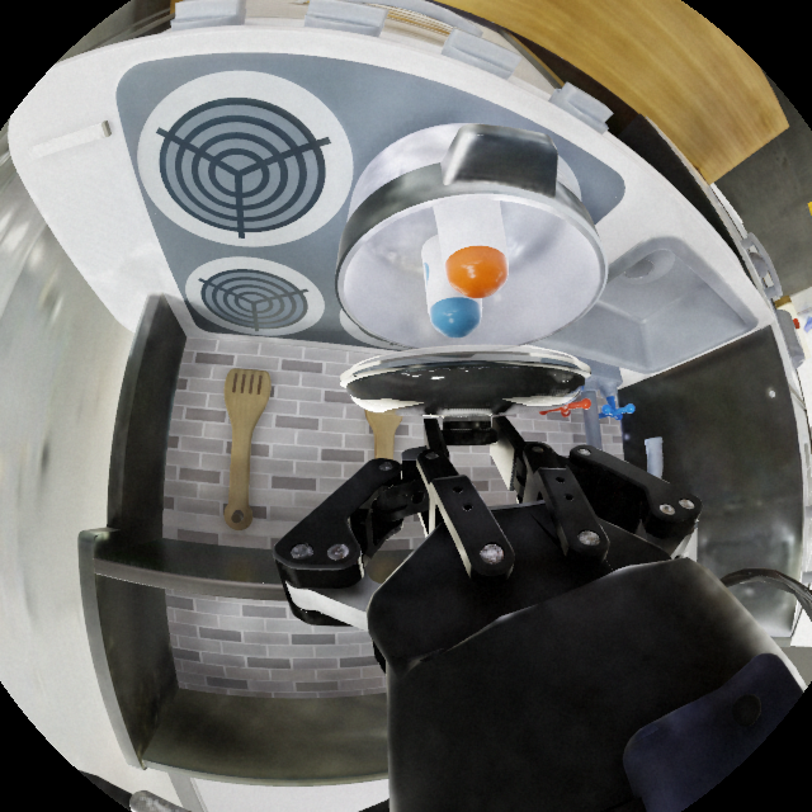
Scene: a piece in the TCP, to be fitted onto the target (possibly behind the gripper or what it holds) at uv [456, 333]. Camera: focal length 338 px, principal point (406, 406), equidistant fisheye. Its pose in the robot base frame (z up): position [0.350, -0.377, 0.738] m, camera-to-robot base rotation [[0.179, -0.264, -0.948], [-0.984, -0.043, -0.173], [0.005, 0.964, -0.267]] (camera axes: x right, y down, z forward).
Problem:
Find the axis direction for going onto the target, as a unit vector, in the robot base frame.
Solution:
[0.00, 0.00, -1.00]

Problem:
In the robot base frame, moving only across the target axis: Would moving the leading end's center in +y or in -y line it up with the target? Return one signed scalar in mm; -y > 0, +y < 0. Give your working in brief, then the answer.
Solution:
Move right ≈ -2.9 mm, along [0.35, -0.94, 0.00]
Move away from the camera ≈ 1.9 mm, along [-0.94, -0.35, 0.00]
y: -2.9 × -0.94 + 1.9 × -0.35 = 2.1 mm
=> -2.1

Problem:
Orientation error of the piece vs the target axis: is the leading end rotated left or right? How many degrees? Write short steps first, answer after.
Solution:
Leading end at (465, 373)
30 mm back along its center line: (467, 434)
If it were straight, that would be at (468, 433)
The difference has a component of 1.6 px left
At about 2.08 px/mm, that's 1.6 / 2.08 = 0.8 mm
Its back end leans asin(0.8 / 30) = 2° that way, so its leading end points right
=> 2° right

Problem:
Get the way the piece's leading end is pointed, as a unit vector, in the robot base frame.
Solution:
[0.19, 0.04, -0.98]

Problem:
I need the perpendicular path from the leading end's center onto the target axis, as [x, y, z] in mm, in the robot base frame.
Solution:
[-2.7, 2.0, 0.0]

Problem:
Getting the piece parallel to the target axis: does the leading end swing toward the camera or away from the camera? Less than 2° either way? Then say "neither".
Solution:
Away

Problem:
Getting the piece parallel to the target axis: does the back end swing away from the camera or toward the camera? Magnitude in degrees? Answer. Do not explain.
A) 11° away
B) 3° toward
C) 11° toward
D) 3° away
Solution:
C

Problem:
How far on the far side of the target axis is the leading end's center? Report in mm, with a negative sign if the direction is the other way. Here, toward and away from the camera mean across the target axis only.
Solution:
-1.9

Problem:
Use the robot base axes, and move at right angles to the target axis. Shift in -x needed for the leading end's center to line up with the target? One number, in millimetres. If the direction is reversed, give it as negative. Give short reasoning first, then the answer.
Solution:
Move right ≈ -2.9 mm, along [0.35, -0.94, 0.00]
Move away from the camera ≈ 1.9 mm, along [-0.94, -0.35, 0.00]
x: -2.9 × 0.35 + 1.9 × -0.94 = -2.8 mm
=> 2.8

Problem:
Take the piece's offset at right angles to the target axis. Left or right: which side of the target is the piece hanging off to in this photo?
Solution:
right

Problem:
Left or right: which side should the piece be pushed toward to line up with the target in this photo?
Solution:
left
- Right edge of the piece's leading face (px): (575, 371)
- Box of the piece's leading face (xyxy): [349, 344, 580, 388]
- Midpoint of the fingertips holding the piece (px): (463, 434)
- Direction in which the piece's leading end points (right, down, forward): [-0.01, -1.00, 0.08]
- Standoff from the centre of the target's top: 23.3 mm
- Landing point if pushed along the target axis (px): (462, 331)
